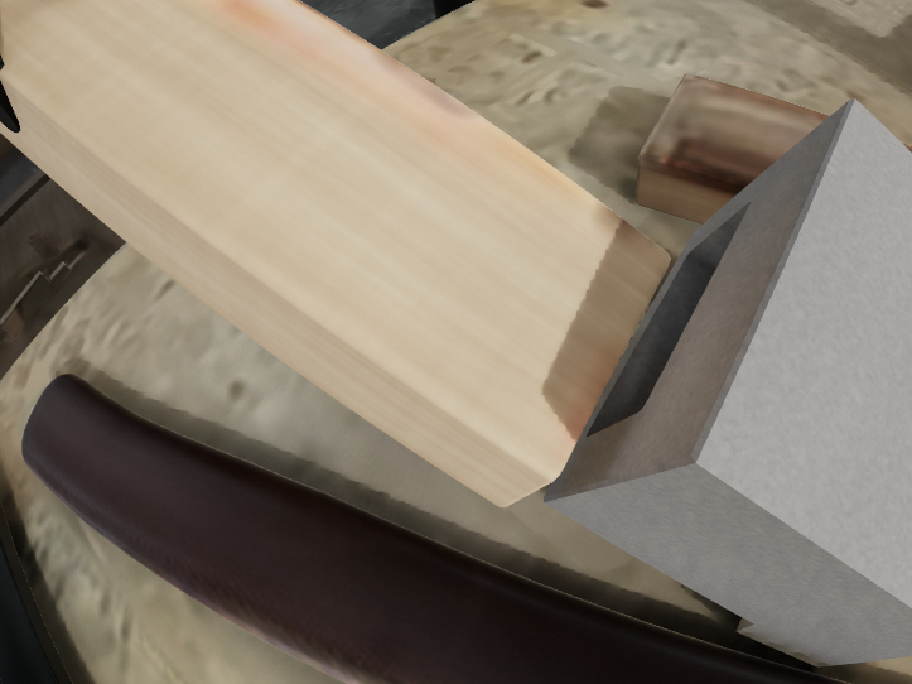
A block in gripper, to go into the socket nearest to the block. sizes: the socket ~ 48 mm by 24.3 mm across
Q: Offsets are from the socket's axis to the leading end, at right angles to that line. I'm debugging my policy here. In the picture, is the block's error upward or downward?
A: Downward

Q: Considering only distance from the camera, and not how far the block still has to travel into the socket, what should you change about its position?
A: Move it farther from the camera

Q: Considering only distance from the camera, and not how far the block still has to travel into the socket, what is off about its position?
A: It is too close to the camera

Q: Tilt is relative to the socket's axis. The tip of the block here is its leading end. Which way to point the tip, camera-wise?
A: Toward the camera.
